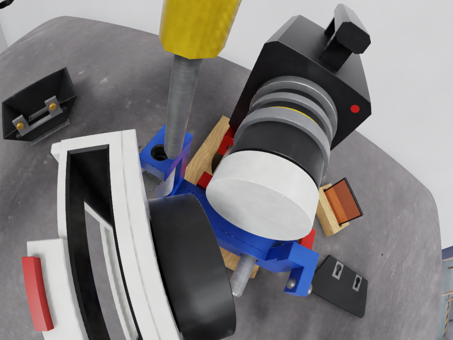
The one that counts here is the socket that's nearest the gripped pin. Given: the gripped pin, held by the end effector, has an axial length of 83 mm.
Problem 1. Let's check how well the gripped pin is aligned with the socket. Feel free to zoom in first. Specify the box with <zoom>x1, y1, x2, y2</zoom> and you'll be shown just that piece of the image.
<zoom>120, 90, 260, 230</zoom>
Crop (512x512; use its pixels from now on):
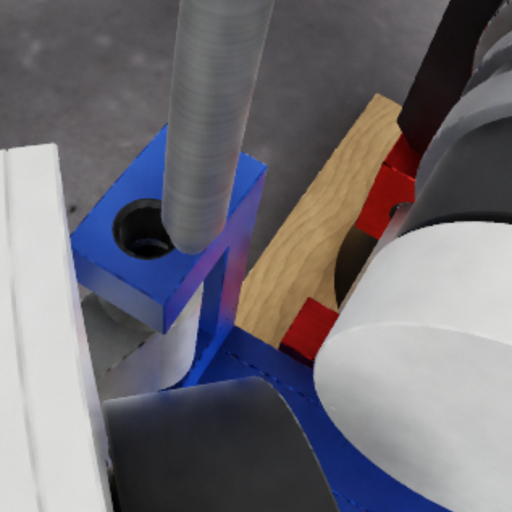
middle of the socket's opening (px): [147, 228]
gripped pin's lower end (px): [190, 239]
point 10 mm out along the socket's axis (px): [148, 184]
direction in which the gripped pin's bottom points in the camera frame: [-0.28, 0.44, 0.85]
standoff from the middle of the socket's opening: 0.012 m
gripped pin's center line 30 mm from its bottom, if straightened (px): [213, 48]
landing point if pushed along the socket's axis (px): [186, 287]
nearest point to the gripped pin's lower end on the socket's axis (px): [148, 176]
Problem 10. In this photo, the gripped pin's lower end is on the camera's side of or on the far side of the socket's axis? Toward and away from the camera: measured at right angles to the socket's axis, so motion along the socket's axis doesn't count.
camera's side
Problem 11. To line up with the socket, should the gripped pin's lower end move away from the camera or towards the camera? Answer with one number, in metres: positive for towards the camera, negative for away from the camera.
-0.008
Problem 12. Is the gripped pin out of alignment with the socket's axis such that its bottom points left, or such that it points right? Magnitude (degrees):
left, 1°
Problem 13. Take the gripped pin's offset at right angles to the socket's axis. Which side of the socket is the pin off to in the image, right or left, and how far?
Right, 5 mm
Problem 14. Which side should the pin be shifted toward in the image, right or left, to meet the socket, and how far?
Left, 5 mm
